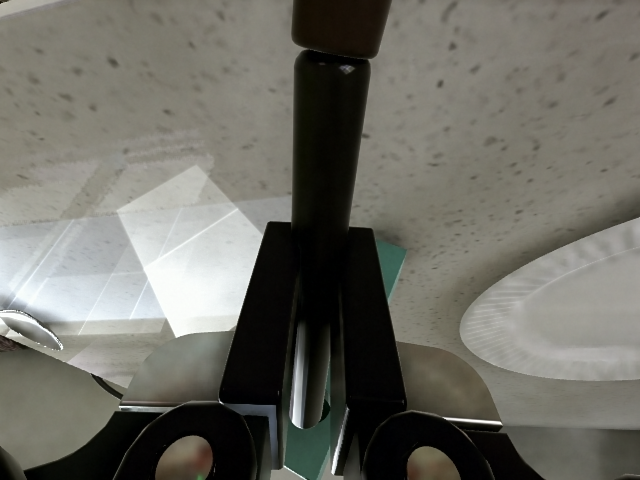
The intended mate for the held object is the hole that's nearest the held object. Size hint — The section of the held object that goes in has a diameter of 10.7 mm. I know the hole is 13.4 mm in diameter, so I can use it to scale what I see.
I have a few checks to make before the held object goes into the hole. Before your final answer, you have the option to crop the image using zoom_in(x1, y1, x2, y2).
zoom_in(230, 320, 390, 480)
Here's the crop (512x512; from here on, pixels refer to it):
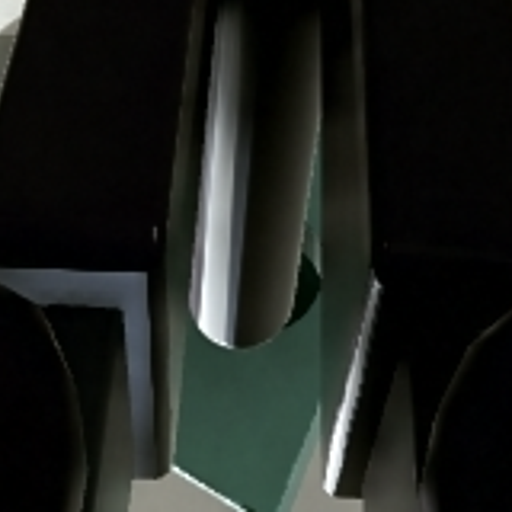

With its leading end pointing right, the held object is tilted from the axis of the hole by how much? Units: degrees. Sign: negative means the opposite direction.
-5

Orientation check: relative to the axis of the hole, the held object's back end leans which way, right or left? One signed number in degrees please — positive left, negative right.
-5
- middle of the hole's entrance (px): (265, 266)
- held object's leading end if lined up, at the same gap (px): (260, 235)
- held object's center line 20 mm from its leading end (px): (248, 196)
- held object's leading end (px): (240, 300)
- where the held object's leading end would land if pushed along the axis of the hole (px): (247, 326)
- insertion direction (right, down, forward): [0.02, 0.63, 0.78]

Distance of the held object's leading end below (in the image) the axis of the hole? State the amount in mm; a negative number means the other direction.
+6.1

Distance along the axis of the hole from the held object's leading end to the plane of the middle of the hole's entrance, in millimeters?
Can't tell exactly from nearly end-on: probably 8 to 23 mm. A side view would help.

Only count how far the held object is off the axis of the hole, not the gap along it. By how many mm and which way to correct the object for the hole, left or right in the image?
1.9 mm right

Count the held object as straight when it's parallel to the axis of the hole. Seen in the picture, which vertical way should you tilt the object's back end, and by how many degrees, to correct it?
Down, 14°

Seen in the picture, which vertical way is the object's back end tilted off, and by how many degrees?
Up, 14°
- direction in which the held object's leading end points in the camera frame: [-0.06, 0.80, 0.60]
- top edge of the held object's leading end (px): (241, 249)
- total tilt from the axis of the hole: 15°
